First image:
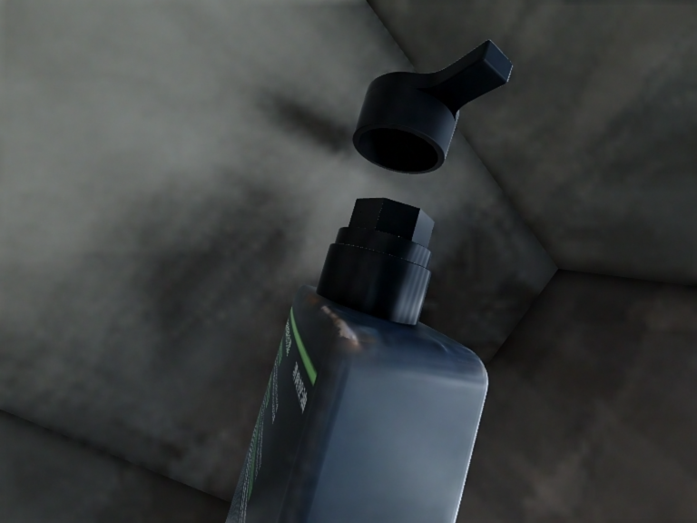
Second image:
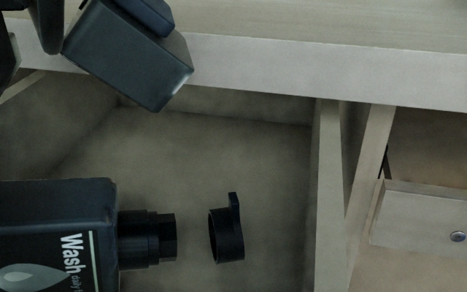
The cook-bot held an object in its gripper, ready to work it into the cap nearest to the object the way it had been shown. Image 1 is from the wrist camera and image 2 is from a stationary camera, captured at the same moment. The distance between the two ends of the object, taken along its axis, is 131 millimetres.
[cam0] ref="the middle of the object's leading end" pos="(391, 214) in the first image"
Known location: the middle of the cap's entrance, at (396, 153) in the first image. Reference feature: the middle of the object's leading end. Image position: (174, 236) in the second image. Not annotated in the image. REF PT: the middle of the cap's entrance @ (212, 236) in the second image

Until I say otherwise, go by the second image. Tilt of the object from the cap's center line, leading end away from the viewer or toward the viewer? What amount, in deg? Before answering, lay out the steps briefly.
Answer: If it were straight, the object would be seen about 88° from end-on
It's seen about 85° from end-on
Its back end leans 88 - 85 = 3° toward the viewer, so its leading end points away from the viewer
Answer: 3° away
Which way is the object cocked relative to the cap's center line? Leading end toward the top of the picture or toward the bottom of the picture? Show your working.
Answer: Leading end at (174, 236)
50 mm back along its center line: (75, 244)
If it were straight, that would be at (76, 252)
The difference has a component of 7.8 px toward the top of the picture
At about 2.01 px/mm, that's 7.8 / 2.01 = 3.9 mm
Its back end leans asin(3.9 / 50) = 4° that way, so its leading end points toward the bottom of the picture
Answer: down
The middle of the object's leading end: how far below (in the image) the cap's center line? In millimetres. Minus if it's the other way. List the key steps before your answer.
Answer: Leading end at (174, 236), cap at (212, 236)
Gap along the axis ≈ 20.7 mm
Pushed straight in, it lands at (212, 231)
Its miss has a component of 5.7 px toward the top of the picture
Scale that way ≈ 1.85 px/mm
Offset = 5.7 / 1.85 = 3.1 mm
Answer: -3.1
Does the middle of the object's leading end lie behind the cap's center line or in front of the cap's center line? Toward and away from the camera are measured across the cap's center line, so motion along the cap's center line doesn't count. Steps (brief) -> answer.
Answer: The second image: leading end at (174, 236), cap at (212, 236)
The first image: leading end at (391, 214), cap at (396, 153)
Let g be the gap along the axis, d the offset away from the second image's camera, and s the offset downward in the second image
s ≈ -3.1 mm
In the second image it looks 19.9 mm out along the axis: 0.99 g + 0.12 d = 19.9
In the first image it looks 4.1 mm across the axis (right is positive): -0.9 d + 0.43 s = 4.1
Solving: g = 20.8 mm, d = -6.0 mm
Answer: in front
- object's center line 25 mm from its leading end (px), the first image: (369, 293)
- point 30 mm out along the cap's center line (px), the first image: (369, 241)
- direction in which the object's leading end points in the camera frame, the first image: [0.28, -0.96, 0.06]
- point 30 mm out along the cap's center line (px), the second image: (158, 245)
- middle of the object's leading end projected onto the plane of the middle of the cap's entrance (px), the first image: (412, 148)
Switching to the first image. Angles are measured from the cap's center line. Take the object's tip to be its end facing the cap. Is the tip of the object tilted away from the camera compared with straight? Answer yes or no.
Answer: yes
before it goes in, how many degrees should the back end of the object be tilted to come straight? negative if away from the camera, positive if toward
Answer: -5°
